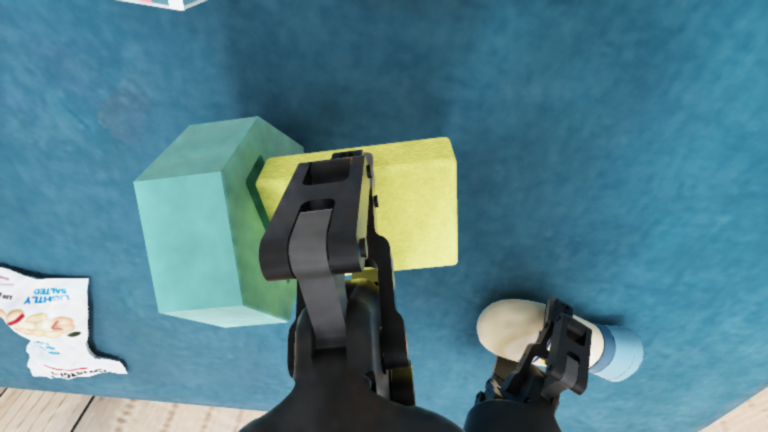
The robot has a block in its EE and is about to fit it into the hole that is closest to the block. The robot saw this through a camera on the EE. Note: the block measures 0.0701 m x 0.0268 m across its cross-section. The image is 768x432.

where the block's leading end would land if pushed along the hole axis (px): (276, 222)
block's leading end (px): (279, 222)
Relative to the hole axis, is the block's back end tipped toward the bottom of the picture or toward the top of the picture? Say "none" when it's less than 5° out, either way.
none
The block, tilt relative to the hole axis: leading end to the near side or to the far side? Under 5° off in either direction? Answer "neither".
neither
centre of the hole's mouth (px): (275, 222)
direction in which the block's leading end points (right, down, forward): [-0.99, 0.10, 0.07]
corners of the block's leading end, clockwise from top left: (265, 157), (299, 251), (292, 281), (252, 183)
